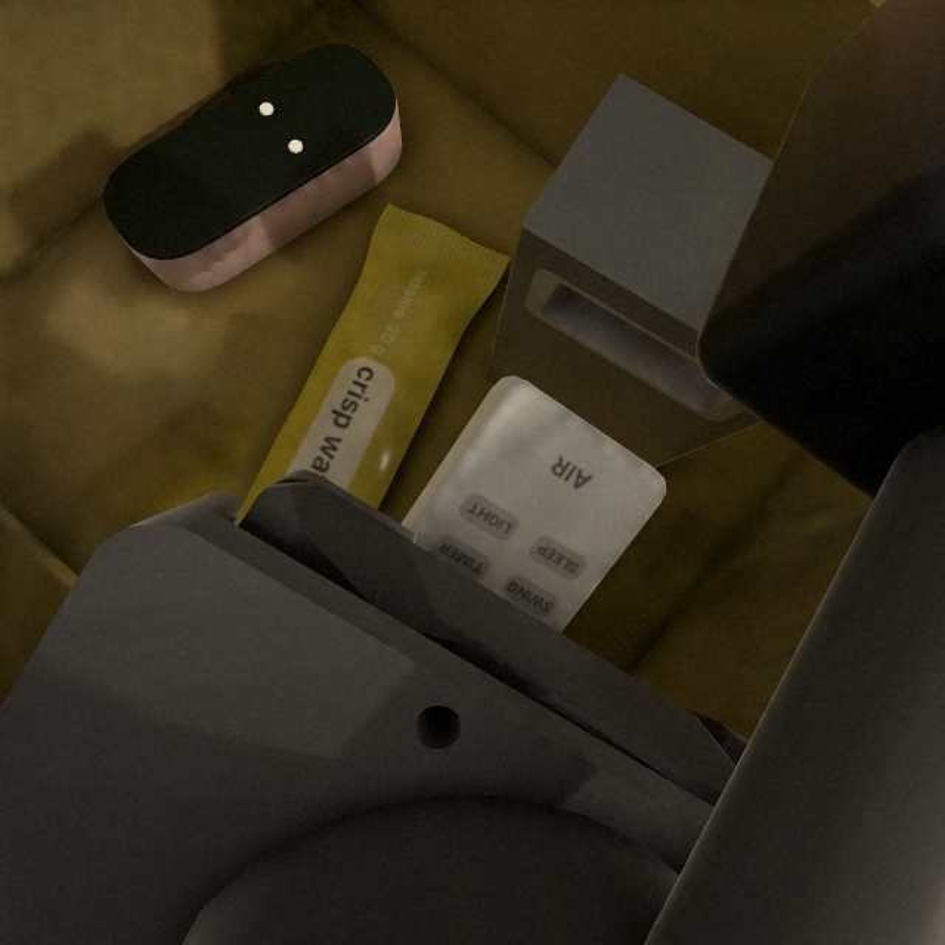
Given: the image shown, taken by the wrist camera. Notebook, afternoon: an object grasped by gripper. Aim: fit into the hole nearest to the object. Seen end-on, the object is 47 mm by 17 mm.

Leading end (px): [590, 424]
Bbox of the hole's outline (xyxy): [538, 278, 743, 414]
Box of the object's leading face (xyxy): [510, 369, 673, 481]
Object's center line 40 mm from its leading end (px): [495, 557]
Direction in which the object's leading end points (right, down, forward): [0.55, -0.81, -0.19]
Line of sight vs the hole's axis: 63 degrees
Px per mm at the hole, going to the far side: 2.0
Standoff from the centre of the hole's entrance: 22 mm
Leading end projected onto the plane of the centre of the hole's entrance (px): [634, 350]

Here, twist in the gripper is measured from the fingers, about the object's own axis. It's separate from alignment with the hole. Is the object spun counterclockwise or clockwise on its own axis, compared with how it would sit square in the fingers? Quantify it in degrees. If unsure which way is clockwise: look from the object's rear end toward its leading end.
Clockwise, 6 degrees

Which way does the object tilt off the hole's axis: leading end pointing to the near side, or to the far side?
Near side

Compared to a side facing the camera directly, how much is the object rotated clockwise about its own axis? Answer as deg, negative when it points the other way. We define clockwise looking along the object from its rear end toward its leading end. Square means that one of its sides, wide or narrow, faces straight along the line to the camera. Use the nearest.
21

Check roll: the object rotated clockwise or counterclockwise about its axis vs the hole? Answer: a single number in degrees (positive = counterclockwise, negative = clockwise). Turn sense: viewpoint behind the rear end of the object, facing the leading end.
-16

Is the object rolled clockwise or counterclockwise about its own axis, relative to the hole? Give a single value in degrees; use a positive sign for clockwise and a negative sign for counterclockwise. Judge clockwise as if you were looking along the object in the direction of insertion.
16
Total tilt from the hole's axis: 20 degrees
